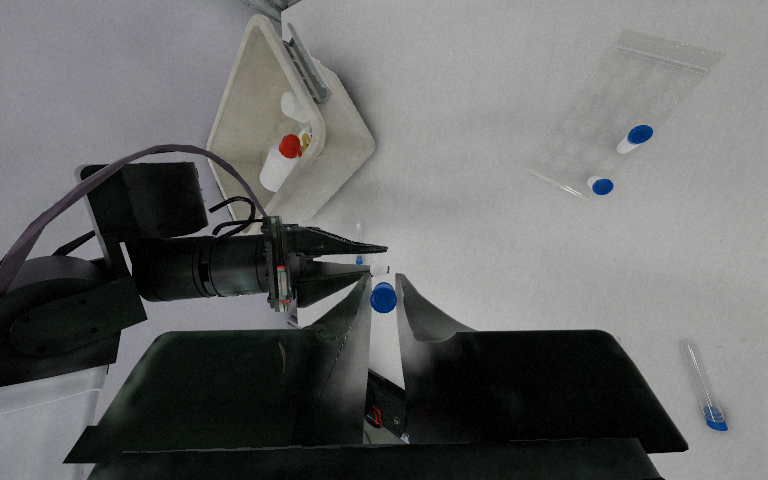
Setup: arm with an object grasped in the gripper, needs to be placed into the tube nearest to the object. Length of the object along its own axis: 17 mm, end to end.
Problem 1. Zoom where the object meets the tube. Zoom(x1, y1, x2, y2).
zoom(340, 230, 440, 330)
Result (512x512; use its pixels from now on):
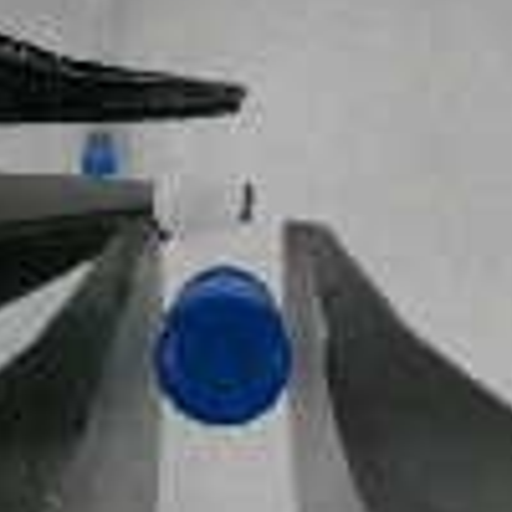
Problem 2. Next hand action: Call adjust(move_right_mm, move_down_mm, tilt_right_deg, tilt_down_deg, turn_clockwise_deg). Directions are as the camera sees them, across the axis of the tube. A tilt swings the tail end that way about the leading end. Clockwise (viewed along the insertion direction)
adjust(-4.1, -5.8, 0, 0, 0)
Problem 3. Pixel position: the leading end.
(224, 312)
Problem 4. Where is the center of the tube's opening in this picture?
(198, 202)
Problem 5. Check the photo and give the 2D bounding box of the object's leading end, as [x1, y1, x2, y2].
[173, 262, 275, 363]
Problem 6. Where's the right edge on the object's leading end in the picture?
(276, 313)
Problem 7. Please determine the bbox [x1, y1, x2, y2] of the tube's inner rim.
[156, 160, 241, 245]
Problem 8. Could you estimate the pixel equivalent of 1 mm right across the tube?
7.5
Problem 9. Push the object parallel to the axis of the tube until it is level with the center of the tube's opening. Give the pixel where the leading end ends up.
(229, 245)
